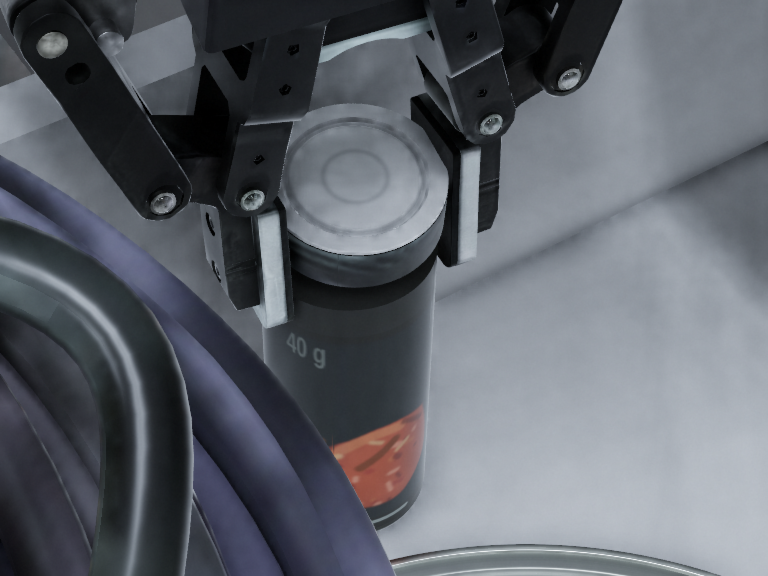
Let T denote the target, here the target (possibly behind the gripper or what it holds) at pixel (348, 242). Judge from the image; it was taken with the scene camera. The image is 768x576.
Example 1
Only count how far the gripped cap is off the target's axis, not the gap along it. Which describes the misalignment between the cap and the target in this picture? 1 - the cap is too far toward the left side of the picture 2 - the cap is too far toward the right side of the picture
2
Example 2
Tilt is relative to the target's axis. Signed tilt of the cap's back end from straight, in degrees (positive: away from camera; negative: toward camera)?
-7.8°
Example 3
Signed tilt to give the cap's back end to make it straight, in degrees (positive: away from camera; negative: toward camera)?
+7.8°
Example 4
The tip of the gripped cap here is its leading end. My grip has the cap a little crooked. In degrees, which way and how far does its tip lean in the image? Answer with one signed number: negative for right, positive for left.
2.1°
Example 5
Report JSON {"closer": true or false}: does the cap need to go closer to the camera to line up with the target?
{"closer": true}
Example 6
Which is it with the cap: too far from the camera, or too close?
Too far from the camera, 1.3 mm.
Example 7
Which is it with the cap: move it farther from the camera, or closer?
Move it closer to the camera, 1.3 mm.
